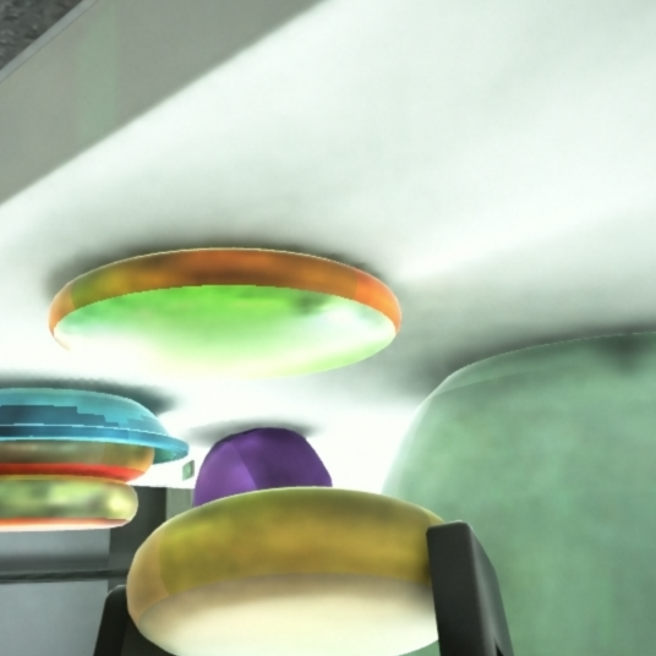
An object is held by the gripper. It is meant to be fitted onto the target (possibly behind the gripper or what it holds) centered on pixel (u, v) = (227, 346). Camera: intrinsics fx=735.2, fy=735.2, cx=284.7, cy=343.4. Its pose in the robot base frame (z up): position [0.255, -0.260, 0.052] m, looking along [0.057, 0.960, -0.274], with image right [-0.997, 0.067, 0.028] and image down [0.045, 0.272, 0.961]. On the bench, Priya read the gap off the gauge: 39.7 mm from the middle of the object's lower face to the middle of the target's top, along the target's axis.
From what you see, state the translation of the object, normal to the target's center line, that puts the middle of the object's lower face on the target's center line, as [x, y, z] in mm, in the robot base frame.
[13.5, -1.1, 0.0]
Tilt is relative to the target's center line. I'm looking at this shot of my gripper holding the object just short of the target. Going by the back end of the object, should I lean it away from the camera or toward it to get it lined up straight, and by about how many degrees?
Away from the camera, 20.2°
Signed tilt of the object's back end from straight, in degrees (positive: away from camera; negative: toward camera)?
-20.2°
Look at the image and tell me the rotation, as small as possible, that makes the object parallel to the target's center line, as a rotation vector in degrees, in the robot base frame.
[-20, 2, 0]
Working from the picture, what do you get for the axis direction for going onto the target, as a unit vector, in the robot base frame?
[0.00, 0.00, -1.00]
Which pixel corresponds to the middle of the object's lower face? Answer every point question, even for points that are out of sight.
[297, 539]
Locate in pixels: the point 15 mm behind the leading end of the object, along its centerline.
[301, 617]
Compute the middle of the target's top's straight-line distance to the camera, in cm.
15.6 cm
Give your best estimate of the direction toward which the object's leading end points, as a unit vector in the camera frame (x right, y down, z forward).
[-0.04, -0.81, 0.59]
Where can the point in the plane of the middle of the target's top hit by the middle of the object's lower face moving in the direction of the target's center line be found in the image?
[291, 345]
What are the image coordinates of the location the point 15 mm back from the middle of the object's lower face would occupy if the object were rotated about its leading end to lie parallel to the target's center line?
[299, 620]
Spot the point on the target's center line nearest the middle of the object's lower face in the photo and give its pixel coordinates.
[228, 541]
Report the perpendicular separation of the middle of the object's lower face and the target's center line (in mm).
13.5 mm
